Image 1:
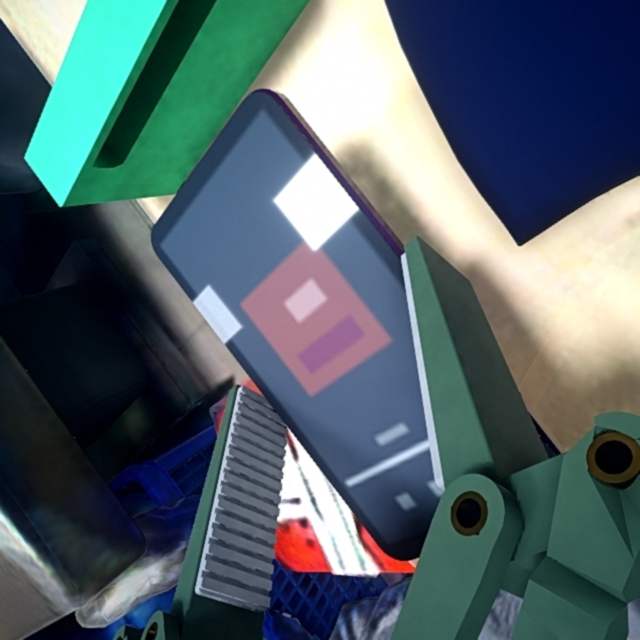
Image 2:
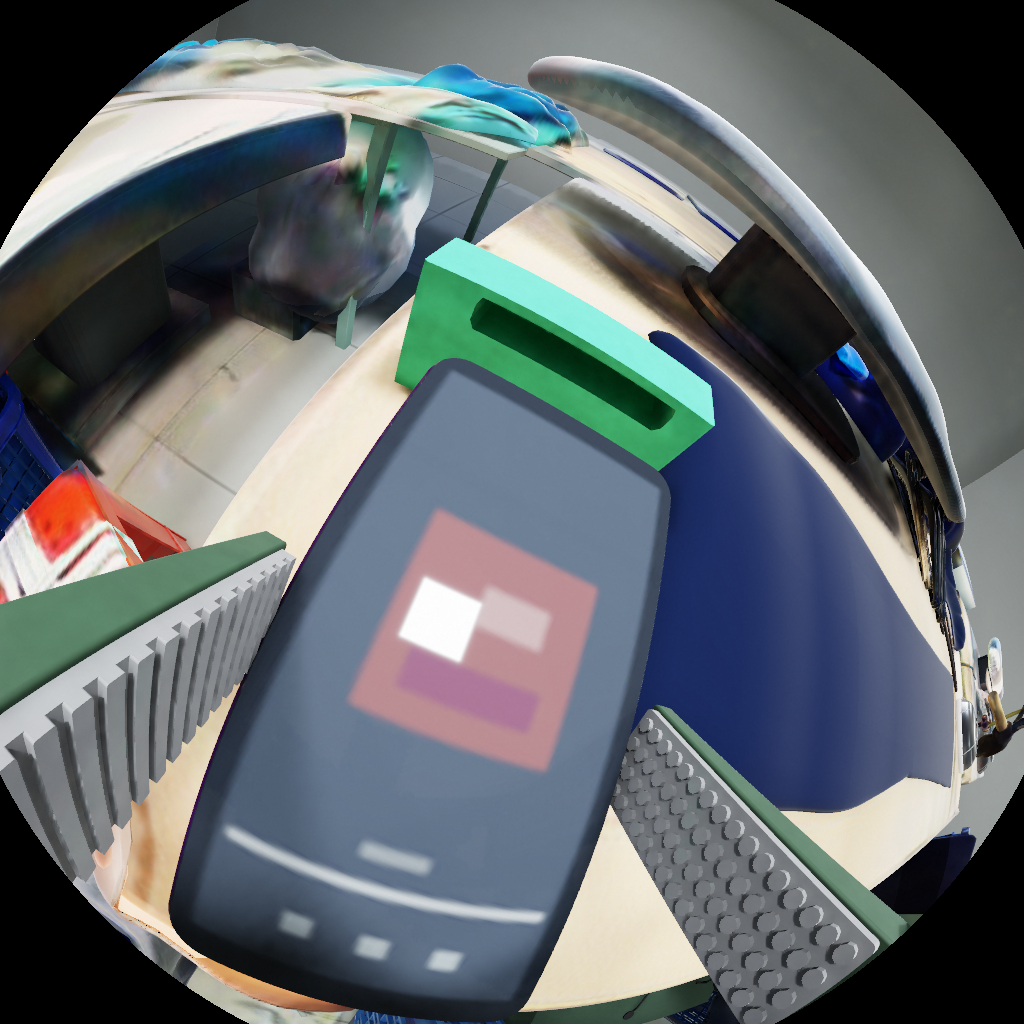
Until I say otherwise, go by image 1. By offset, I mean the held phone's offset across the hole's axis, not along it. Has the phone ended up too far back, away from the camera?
No
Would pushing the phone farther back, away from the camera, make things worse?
No
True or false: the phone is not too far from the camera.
True
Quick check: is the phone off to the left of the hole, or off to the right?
It's off to the left.
